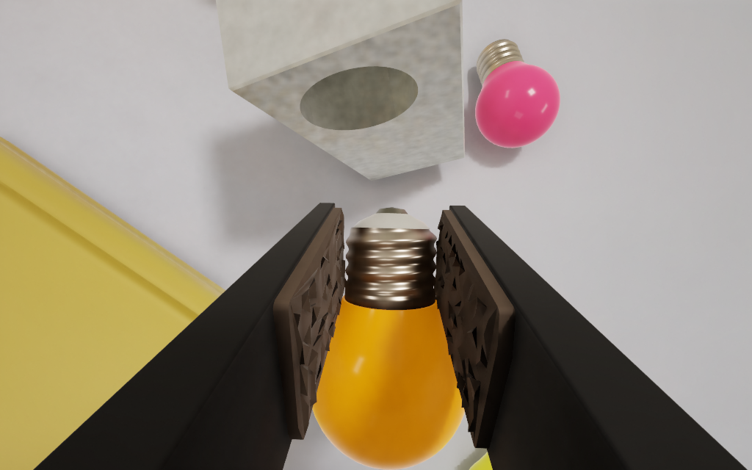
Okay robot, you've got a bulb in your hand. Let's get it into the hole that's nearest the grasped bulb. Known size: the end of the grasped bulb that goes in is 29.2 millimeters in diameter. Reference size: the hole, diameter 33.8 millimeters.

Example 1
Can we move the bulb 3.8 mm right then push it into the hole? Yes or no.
No. That move goes the wrong way. Swing the bulb's back end 12° right and 5° to the near side, pivoting on its leading end. Shift the bulb 3.8 mm left. Then push it straight in.
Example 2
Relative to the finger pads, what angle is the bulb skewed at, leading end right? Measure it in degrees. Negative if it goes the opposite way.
0
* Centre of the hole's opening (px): [359, 104]
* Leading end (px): [392, 207]
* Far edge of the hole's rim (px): [365, 128]
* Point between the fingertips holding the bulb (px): [390, 251]
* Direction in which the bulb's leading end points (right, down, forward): [0.02, -1.00, -0.02]
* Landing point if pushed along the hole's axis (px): [372, 98]
